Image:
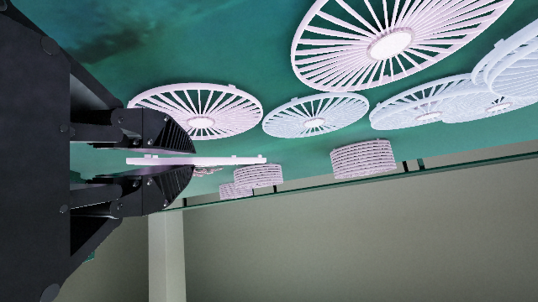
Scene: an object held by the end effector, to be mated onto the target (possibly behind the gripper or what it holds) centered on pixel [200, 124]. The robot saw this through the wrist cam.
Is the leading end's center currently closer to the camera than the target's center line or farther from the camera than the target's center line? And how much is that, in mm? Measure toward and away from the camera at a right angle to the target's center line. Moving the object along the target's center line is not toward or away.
Hard to tell from this view: somewhere between 1.0 mm farther and 14.0 mm farther. I'd look again from closer, or from another side.

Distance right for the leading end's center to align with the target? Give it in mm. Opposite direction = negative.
0.7
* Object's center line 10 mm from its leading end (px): (202, 164)
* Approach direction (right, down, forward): [-0.13, -0.96, 0.23]

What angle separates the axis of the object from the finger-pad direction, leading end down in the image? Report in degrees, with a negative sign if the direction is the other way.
-89.1

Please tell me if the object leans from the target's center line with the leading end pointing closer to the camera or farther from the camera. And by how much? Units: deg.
Closer, 13.6°

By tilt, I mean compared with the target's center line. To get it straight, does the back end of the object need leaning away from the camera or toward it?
Toward the camera
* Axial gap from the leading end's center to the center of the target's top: 34.8 mm
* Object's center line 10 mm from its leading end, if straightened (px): (202, 163)
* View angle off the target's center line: 68.3°
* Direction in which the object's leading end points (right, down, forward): [0.00, -1.00, 0.03]
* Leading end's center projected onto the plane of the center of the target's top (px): (200, 125)
